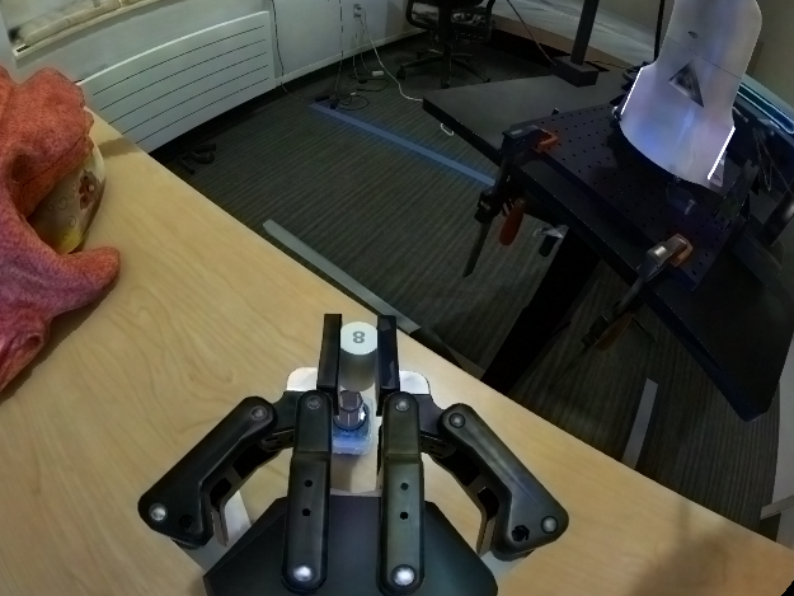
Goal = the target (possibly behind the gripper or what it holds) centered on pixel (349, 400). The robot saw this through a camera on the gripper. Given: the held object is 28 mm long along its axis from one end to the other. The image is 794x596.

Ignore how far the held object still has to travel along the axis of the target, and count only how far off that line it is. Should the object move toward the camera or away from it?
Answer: toward
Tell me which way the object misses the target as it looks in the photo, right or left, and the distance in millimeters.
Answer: Right, 2.7 millimeters
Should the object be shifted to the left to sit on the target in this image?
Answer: Yes
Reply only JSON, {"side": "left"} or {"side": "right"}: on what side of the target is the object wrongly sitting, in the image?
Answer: {"side": "right"}
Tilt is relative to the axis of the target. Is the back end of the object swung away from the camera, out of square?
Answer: Yes
